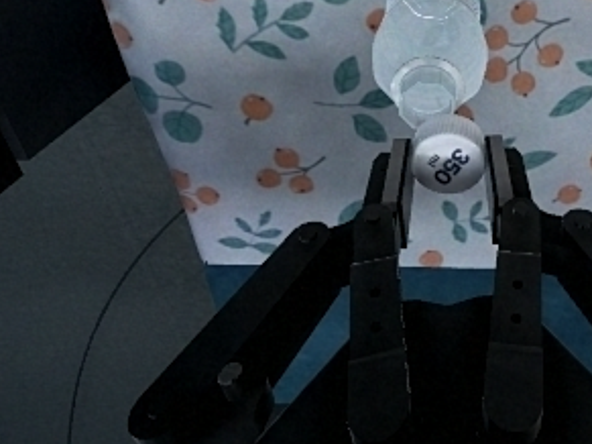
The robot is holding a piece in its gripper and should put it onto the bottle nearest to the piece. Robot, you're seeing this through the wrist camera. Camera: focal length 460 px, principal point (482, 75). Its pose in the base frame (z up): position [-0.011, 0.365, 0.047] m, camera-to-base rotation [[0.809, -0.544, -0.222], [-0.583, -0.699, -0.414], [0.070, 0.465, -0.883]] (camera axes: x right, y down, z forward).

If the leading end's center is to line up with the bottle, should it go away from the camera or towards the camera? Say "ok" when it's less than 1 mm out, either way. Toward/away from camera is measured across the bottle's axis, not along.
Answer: Towards
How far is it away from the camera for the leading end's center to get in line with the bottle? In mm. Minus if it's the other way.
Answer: -13.0
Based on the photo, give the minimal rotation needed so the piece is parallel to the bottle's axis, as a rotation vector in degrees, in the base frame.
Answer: [2, 3, 0]
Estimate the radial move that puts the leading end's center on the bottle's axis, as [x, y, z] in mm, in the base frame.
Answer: [0.8, 16.2, 0.0]
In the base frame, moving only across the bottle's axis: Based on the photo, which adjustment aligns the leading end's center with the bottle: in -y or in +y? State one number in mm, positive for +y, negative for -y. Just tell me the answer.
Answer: 16.2
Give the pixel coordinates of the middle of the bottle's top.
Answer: (427, 107)
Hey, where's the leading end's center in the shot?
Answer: (449, 144)
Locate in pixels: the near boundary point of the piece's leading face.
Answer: (450, 113)
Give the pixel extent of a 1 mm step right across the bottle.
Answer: 2.4
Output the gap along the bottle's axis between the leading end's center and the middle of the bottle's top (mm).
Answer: 7.5 mm
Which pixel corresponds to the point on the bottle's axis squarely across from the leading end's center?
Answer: (426, 117)
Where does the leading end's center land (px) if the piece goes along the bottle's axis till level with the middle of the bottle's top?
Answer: (449, 133)
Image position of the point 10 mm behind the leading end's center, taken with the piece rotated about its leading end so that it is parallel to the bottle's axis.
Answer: (450, 159)
